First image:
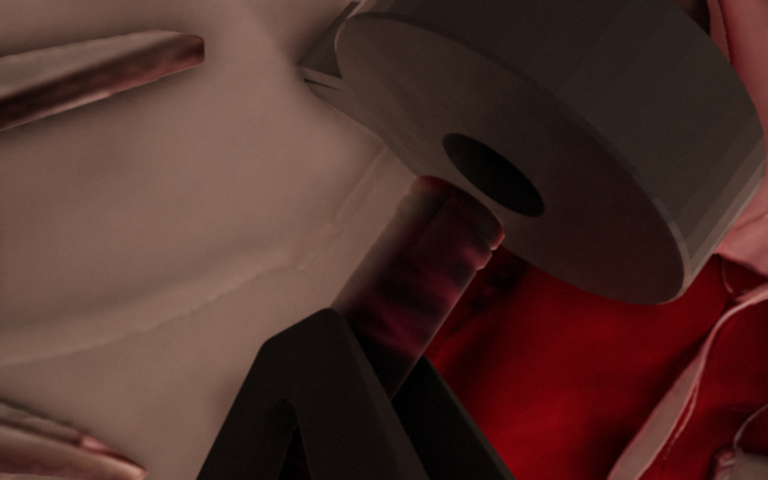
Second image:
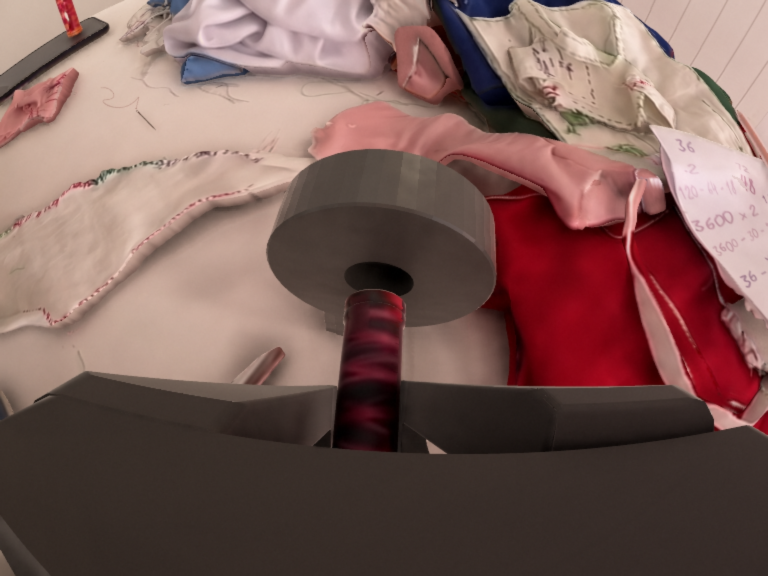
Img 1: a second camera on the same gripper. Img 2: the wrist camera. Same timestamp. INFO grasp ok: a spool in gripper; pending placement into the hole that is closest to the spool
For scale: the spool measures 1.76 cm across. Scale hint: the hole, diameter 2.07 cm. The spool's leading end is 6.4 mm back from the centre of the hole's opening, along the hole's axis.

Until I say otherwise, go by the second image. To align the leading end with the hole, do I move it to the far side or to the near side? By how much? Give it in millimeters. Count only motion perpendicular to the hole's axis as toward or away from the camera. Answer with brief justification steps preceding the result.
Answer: The second image: leading end at [375, 302], hole at [378, 281]
The first image: leading end at [462, 203], hole at [492, 176]
Let g be the gap along the axis, d the offset away from the second image's camera, and s the offset to the right in the second image
s ≈ 0.1 mm
In the second image it looks 6.4 mm out along the axis: 0.87 g + 0.49 d = 6.4
In the first image it looks -1.0 mm across the axis (right is positive): -0.67 d + 0.74 s = -1.0
Solving: g = 6.5 mm, d = 1.6 mm
Final answer: near side, 1.6 mm
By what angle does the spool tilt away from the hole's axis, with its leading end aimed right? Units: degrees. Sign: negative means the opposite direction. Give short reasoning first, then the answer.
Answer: Leading end at [375, 302]
30 mm back along its center line: [368, 403]
If it were straight, that would be at [360, 403]
The difference has a component of 7.7 px right
At about 3.83 px/mm, that's 7.7 / 3.83 = 2.0 mm
Its back end leans asin(2.0 / 30) = 4° that way, so its leading end points left
Final answer: -4
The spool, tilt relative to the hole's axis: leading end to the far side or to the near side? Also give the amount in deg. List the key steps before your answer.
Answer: If it were straight, the spool would be seen about 64° from end-on
It's seen about 61° from end-on
Its back end leans 64 - 61 = 3° to the near side, so its leading end points to the far side
Final answer: far side, 3°
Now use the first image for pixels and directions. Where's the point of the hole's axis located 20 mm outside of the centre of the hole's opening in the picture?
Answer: [416, 269]
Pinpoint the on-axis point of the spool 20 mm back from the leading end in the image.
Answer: [394, 302]
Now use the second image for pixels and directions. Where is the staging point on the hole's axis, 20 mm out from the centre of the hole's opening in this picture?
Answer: [369, 344]
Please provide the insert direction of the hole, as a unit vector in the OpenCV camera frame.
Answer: [0.13, -0.87, 0.48]
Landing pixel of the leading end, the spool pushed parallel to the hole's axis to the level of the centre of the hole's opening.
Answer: [378, 283]
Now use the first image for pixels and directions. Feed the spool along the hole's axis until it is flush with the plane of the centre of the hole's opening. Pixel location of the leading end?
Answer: [485, 174]
